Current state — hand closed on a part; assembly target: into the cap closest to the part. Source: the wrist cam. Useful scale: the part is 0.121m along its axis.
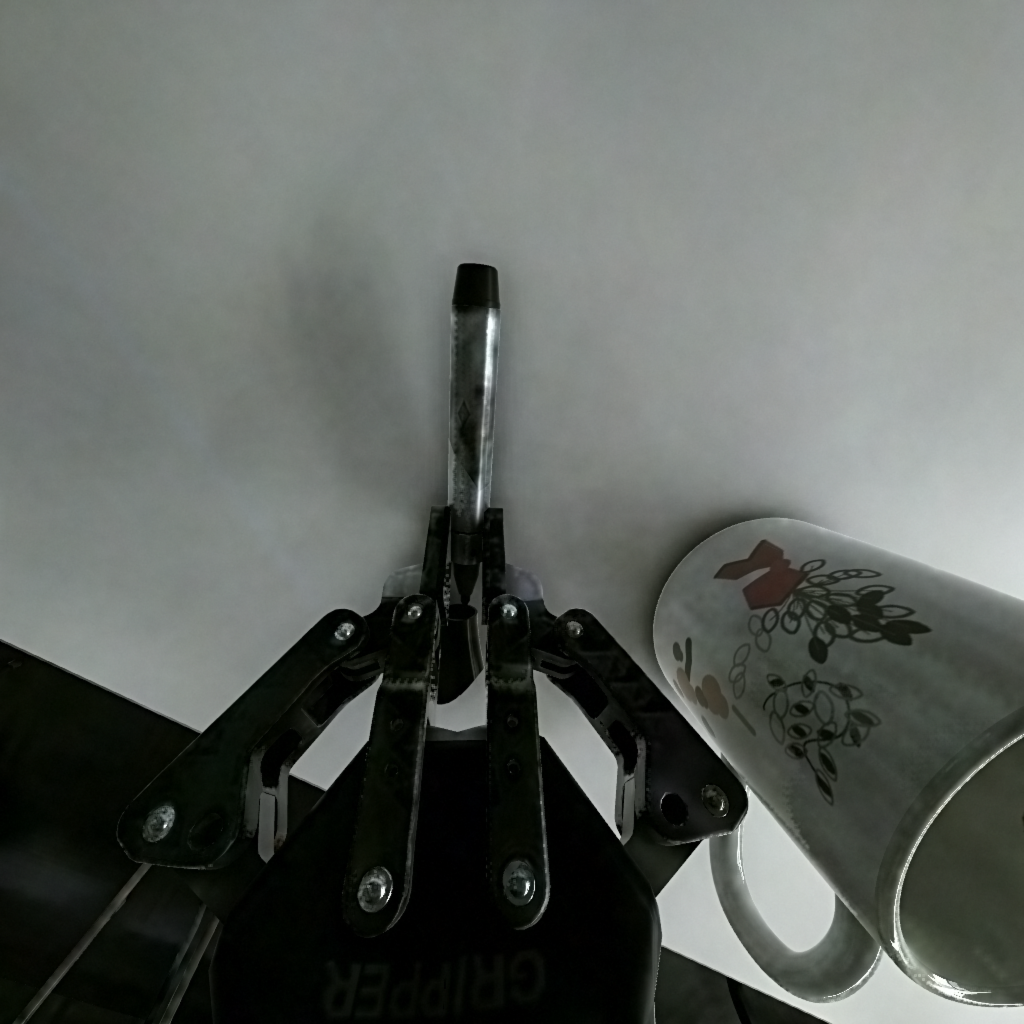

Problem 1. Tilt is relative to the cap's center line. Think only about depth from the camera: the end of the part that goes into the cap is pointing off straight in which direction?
Away from the camera
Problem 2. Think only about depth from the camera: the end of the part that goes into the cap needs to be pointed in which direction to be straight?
Toward the camera
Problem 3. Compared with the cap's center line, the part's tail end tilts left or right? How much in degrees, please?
0.7 degrees left
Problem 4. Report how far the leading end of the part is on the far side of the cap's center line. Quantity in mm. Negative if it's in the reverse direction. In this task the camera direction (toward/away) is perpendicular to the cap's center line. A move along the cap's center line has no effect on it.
2.8
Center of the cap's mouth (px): (458, 611)
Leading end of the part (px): (465, 605)
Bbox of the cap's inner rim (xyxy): [441, 604, 475, 619]
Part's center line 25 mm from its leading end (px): (467, 552)
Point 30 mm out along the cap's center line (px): (461, 540)
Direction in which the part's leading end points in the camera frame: [-0.08, 0.92, 0.38]
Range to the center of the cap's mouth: 16.8 cm
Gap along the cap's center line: 1.4 mm
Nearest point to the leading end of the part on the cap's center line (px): (458, 608)
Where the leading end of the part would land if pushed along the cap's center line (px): (464, 608)
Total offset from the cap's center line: 3.8 mm
